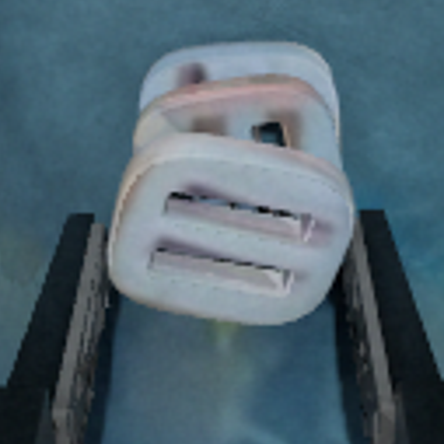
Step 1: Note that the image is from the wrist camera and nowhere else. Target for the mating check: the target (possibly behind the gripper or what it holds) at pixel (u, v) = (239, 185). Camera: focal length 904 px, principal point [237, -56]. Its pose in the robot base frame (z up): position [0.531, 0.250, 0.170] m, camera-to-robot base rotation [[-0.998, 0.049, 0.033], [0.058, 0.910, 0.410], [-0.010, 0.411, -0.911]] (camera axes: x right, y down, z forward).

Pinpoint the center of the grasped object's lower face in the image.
[228, 220]
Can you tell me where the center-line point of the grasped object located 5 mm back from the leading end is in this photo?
[228, 242]
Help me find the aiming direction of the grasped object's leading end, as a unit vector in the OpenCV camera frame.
[0.00, -0.49, 0.87]
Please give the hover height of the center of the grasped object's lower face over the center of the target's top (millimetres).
13 mm
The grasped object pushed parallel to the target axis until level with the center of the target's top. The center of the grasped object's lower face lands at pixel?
[230, 172]
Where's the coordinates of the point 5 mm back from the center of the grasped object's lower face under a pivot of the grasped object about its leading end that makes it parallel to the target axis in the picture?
[228, 240]
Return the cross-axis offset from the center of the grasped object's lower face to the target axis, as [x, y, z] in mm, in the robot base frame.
[-1.6, 2.9, 0.0]
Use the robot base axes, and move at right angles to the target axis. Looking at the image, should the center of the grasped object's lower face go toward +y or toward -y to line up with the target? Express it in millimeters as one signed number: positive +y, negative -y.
3
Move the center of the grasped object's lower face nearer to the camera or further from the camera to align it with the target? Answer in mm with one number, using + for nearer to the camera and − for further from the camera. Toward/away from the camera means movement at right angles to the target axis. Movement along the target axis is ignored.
-3
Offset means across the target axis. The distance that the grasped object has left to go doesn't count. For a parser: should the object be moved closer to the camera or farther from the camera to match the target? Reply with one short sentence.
It should be moved farther from the camera.
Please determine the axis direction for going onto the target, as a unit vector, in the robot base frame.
[0.00, 0.00, -1.00]
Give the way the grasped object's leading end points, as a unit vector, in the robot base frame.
[0.00, -0.09, -1.00]
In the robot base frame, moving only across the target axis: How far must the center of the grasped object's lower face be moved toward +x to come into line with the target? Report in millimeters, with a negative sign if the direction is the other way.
-2
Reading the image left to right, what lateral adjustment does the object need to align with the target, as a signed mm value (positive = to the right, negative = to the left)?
+2 mm
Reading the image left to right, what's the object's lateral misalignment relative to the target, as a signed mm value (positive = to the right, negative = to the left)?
-2 mm
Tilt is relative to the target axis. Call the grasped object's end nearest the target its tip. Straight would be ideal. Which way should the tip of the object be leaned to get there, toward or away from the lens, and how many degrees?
Away from the lens, 5°
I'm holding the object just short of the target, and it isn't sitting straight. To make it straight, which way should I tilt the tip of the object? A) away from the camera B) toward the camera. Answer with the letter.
A
